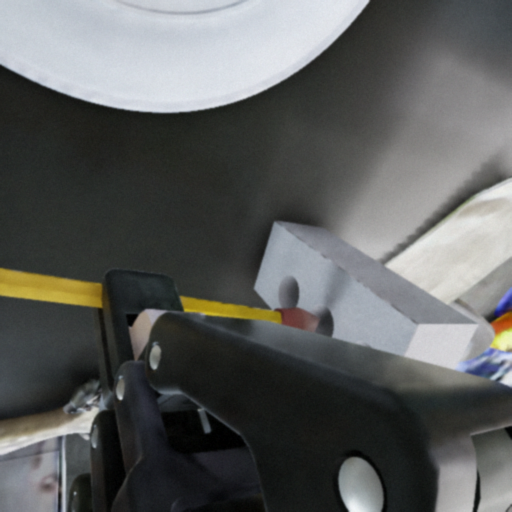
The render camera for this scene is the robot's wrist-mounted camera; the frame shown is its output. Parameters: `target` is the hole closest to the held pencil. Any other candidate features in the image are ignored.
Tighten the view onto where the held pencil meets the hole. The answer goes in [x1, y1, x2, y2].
[230, 240, 390, 400]
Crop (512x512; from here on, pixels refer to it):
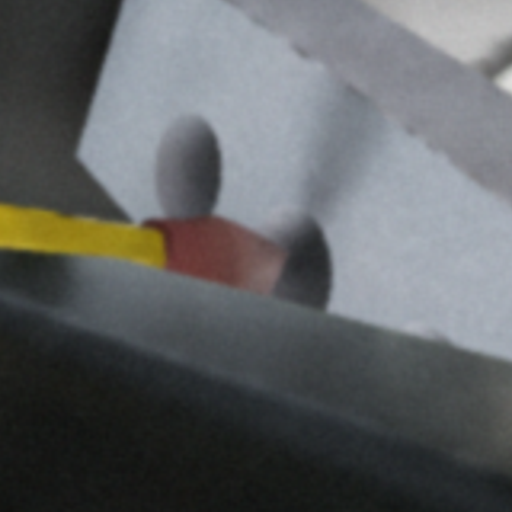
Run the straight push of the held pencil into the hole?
No. Tilt the held pencil's tail end 6° down in the image and 5° farther from the camera, pivoting on its leading end. Then push it straight in.
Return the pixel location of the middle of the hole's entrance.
(287, 271)
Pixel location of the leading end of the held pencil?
(275, 273)
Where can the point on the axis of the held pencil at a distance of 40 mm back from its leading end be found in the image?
(21, 238)
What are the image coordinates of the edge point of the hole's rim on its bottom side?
(289, 340)
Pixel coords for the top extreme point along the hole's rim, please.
(285, 204)
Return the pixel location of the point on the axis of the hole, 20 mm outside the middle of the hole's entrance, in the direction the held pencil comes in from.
(162, 271)
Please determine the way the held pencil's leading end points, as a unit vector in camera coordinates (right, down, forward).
[0.82, 0.20, 0.54]
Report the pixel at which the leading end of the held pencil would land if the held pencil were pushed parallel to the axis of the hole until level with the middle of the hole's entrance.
(289, 273)
